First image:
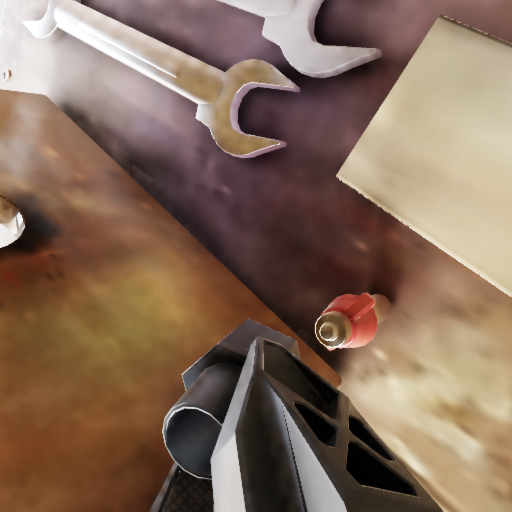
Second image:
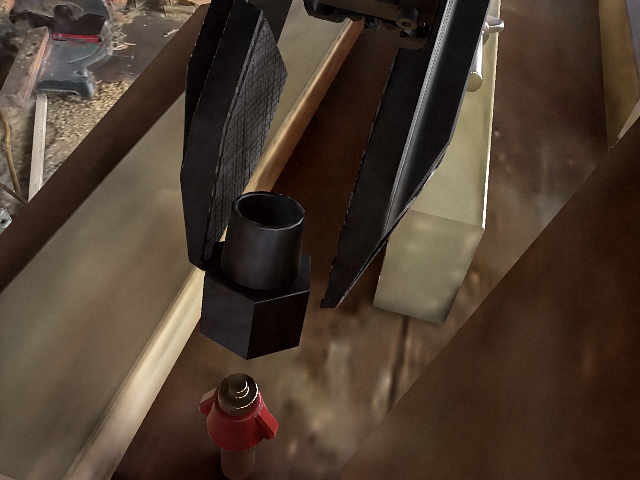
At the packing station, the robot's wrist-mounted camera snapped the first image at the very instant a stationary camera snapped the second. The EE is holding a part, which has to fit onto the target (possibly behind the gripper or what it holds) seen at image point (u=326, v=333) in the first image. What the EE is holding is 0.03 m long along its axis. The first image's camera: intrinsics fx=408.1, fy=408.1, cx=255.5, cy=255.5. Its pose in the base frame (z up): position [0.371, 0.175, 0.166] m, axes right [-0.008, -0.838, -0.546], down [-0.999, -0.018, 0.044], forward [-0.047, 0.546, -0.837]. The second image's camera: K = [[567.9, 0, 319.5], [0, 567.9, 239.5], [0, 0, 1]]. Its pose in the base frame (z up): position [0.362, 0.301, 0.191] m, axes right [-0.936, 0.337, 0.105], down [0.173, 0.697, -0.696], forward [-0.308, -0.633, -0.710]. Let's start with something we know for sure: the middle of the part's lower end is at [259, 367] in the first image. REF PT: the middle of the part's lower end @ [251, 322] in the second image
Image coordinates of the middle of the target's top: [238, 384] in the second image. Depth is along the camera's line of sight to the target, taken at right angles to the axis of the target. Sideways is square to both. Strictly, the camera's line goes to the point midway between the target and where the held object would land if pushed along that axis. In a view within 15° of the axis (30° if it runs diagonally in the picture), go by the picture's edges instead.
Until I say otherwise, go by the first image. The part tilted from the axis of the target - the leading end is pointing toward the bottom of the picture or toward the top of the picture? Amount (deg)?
Up, 13 degrees
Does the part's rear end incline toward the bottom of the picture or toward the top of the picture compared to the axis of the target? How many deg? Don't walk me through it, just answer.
Down, 13 degrees
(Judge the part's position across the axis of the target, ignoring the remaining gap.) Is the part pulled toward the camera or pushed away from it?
pushed
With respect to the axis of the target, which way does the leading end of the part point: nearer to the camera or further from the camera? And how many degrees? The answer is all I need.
Further, 5 degrees
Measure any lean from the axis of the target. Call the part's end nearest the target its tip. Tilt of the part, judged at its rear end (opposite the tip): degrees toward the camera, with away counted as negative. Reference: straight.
5°
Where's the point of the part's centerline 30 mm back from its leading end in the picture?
[197, 442]
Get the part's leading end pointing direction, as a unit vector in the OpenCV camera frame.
[0.37, -0.19, 0.91]
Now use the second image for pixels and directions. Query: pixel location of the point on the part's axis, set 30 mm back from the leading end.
[268, 208]
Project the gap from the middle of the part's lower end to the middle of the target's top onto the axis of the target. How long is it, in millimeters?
31.8 mm
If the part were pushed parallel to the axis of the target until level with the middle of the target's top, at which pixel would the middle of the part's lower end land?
[249, 392]
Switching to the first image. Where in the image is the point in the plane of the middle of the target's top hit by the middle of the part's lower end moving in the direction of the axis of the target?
[315, 338]
